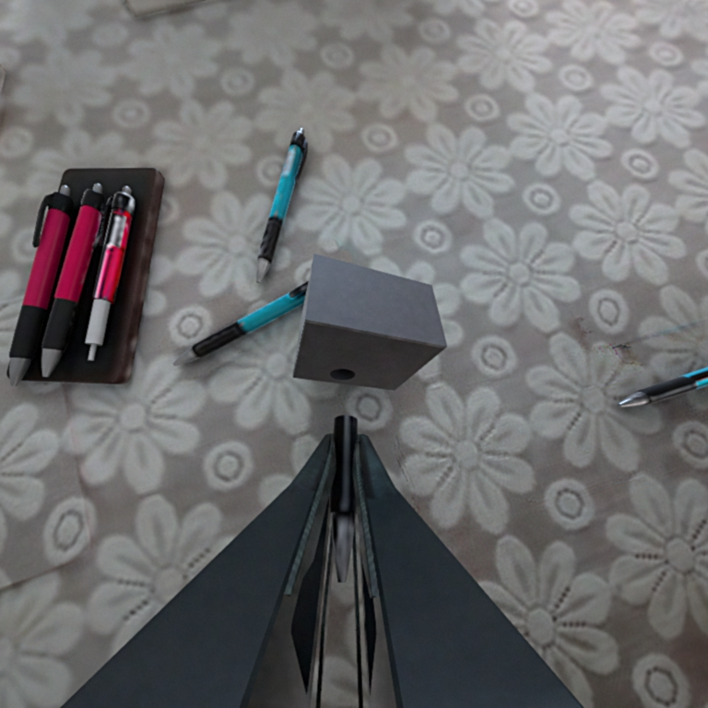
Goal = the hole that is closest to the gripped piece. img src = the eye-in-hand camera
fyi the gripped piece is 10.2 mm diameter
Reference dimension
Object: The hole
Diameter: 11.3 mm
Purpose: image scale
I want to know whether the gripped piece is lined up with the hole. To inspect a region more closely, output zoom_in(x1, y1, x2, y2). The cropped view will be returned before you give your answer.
zoom_in(210, 340, 420, 550)
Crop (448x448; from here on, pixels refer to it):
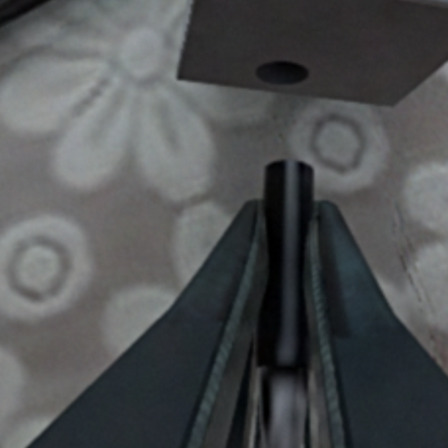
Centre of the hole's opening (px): (282, 73)
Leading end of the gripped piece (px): (288, 170)
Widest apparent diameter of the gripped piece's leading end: 51 px
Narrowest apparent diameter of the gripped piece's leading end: 22 px
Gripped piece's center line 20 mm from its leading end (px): (286, 280)
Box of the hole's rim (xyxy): [255, 60, 309, 85]
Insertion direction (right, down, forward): [0.00, -0.86, 0.52]
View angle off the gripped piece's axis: 65.6°
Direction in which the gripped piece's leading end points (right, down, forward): [0.00, -0.76, 0.64]
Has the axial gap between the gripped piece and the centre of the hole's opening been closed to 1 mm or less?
No
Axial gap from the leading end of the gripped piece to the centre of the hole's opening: 18.7 mm
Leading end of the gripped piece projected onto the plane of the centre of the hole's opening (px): (289, 84)
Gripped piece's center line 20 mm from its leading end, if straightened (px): (287, 283)
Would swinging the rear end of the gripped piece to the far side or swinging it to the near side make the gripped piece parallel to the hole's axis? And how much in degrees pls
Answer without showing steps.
8.9° to the far side
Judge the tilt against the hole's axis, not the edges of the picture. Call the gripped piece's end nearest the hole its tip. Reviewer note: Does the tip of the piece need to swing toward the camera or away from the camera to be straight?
The tip needs to swing 8.9° toward the camera.
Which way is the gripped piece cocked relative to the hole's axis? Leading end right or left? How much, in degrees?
0.6° right
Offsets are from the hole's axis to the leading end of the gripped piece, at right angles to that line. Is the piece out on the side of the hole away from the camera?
Yes
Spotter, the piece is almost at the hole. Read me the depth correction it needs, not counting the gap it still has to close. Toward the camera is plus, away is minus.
+5.5 mm
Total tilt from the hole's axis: 8.9°
